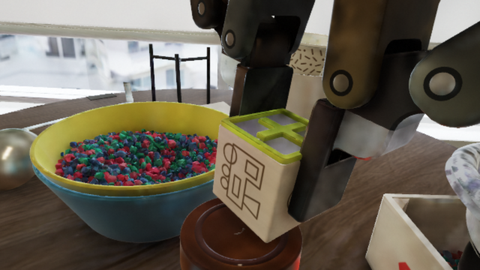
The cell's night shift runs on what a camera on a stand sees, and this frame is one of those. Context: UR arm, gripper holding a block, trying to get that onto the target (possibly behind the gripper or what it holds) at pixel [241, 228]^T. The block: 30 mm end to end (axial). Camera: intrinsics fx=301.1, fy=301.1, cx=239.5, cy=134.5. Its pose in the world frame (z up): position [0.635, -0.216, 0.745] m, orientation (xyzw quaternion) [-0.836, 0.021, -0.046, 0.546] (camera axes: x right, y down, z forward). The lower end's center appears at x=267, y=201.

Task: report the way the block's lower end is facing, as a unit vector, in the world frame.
[-0.06, 0.08, -1.00]
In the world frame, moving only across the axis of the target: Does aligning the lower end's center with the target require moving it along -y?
yes
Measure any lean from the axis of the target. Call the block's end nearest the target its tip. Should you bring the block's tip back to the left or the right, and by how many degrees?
The right, 4°
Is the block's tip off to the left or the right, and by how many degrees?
The left, 4°
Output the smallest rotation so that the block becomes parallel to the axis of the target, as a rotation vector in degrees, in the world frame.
[-4, -4, 0]
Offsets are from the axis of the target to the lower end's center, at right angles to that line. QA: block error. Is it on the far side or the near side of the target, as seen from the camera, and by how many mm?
Far side, 3.1 mm
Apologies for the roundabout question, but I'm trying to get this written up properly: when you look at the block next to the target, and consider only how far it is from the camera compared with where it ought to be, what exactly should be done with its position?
Move it closer to the camera
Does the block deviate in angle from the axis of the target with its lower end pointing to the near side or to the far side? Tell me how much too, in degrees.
far side, 4°
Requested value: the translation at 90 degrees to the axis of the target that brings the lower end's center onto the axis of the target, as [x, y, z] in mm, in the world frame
[-8.9, -1.5, 0.0]
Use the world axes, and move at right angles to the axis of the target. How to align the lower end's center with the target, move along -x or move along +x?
-x
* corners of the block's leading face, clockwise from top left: x=211, y=192, x=269, y=170, x=324, y=210, x=265, y=245
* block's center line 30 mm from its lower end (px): x=283, y=127
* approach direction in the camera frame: [-0.05, 0.92, 0.40]
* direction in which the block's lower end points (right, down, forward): [-0.12, 0.88, 0.46]
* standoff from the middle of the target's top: 10.5 mm
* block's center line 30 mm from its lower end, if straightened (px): x=276, y=124
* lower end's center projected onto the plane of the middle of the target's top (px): x=265, y=224
